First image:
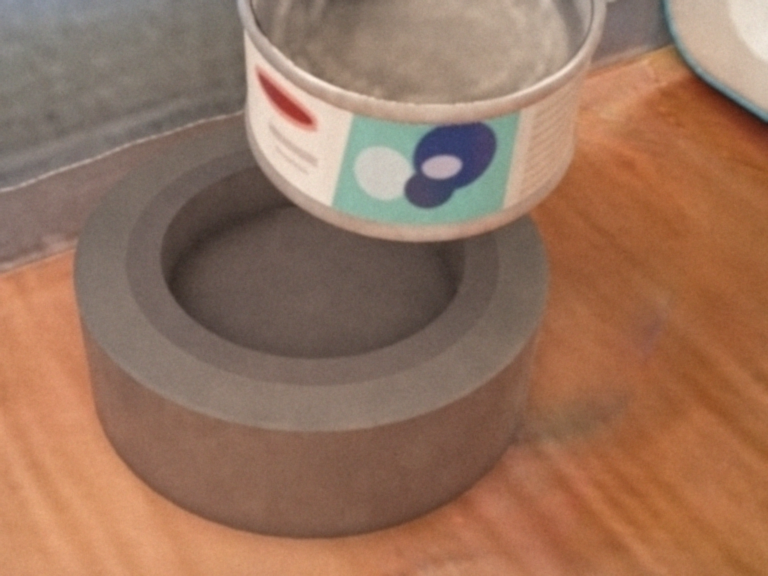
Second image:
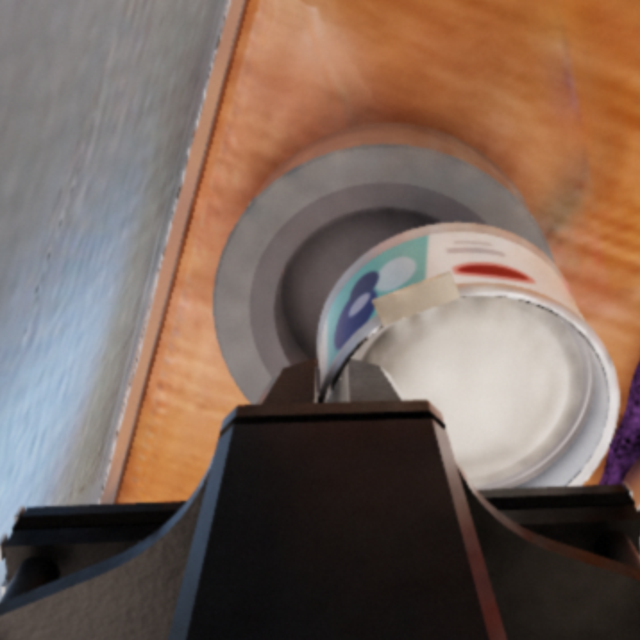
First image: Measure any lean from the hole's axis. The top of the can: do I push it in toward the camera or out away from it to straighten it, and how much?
Out away from the camera, 9 degrees

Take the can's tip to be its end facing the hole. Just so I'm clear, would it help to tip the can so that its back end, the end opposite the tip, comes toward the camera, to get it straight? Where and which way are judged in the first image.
No

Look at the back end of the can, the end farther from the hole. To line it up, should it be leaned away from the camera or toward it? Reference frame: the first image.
Away

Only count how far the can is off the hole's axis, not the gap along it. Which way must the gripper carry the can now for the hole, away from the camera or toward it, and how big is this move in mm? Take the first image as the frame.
Away from the camera, 2 mm.

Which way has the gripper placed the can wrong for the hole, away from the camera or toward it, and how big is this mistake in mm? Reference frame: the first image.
Toward the camera, 2 mm.

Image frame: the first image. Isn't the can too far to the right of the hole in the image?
Yes

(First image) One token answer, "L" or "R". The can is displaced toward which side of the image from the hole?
R
